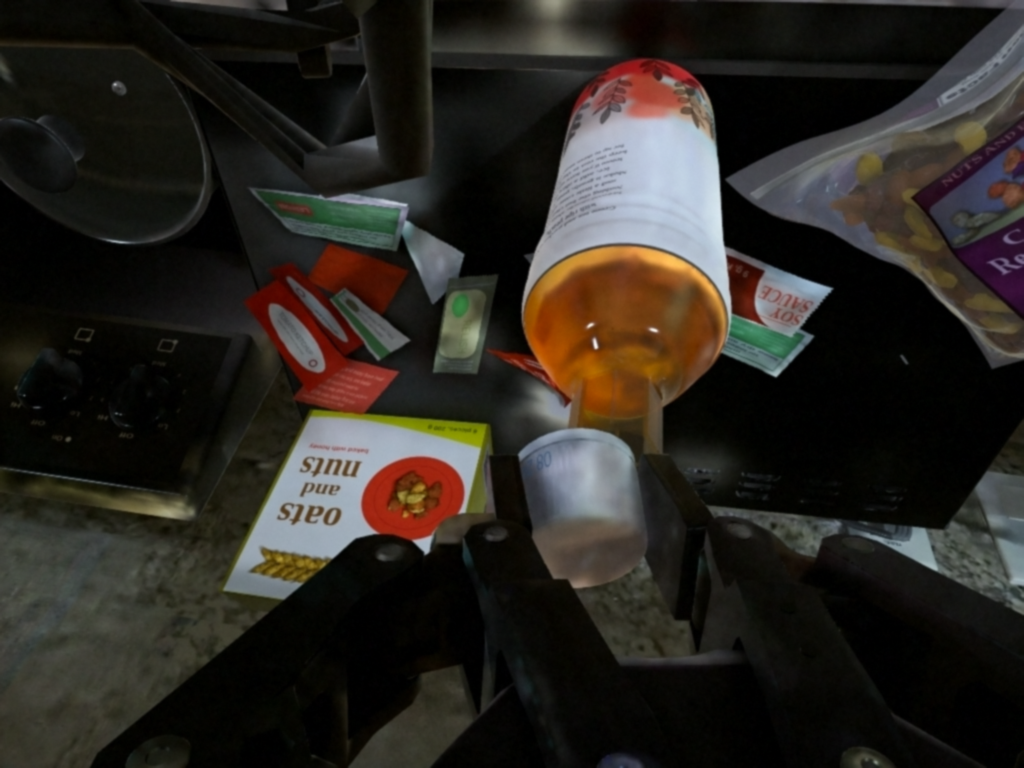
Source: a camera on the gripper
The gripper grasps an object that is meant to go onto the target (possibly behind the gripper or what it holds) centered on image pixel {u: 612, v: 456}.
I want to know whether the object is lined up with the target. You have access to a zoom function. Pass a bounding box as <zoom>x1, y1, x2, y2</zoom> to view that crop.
<zoom>420, 320, 690, 590</zoom>
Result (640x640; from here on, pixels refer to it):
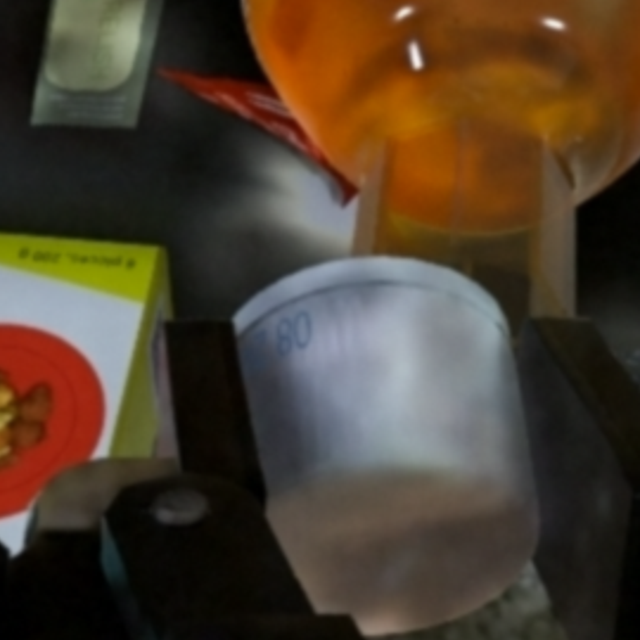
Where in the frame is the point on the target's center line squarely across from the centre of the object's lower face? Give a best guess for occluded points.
[452, 409]
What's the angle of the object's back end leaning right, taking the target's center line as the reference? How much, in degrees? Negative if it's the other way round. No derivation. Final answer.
10
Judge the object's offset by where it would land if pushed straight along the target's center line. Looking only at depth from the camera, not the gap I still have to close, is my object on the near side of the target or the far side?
It's on the near side.
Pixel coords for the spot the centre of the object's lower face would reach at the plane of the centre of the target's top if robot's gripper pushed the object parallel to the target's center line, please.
[371, 272]
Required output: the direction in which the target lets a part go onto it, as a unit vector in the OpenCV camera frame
[0.14, -0.69, 0.71]
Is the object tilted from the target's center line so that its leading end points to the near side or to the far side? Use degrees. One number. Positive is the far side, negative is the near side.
1
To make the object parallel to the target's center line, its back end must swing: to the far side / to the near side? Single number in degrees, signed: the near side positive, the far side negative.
-1
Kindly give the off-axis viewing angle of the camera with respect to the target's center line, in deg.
50
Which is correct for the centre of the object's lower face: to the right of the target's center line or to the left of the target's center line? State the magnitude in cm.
0.98 cm left
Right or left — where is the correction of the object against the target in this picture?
Right
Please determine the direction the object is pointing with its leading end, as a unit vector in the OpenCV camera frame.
[-0.03, -0.68, 0.74]
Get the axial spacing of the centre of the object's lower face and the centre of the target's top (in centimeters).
1.20
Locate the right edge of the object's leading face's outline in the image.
[510, 351]
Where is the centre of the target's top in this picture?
[456, 323]
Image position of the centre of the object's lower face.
[363, 357]
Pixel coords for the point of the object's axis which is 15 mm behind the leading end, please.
[377, 474]
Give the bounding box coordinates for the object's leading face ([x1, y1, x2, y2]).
[216, 257, 509, 446]
